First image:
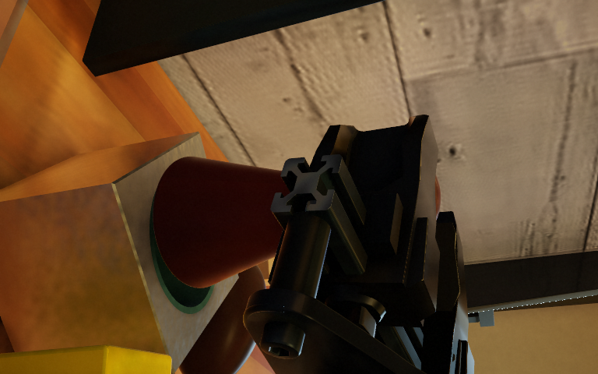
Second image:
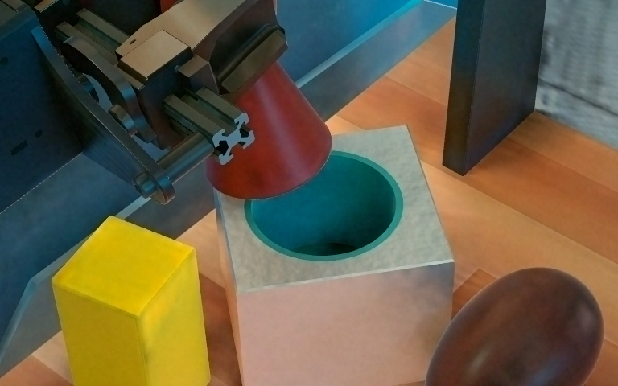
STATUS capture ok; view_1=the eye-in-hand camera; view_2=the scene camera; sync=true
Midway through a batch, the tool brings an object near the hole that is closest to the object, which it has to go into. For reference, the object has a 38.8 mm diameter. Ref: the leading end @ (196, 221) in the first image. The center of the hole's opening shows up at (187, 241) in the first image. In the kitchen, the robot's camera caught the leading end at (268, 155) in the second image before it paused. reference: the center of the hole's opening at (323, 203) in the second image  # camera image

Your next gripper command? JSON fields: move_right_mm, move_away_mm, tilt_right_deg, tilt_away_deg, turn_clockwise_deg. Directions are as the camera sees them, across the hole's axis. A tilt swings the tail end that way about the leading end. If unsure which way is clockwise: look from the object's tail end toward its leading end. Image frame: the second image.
{"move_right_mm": 15.7, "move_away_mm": -8.8, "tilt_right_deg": 11, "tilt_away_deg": -1, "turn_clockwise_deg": 0}
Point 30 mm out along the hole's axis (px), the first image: (273, 229)
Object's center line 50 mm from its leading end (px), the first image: (352, 201)
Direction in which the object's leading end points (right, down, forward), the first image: [-0.89, 0.13, 0.45]
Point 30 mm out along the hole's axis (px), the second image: (321, 126)
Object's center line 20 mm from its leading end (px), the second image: (251, 103)
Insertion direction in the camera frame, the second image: [0.03, 0.72, 0.69]
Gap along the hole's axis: 12.2 mm
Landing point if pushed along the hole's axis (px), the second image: (270, 185)
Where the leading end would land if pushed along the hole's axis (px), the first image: (159, 227)
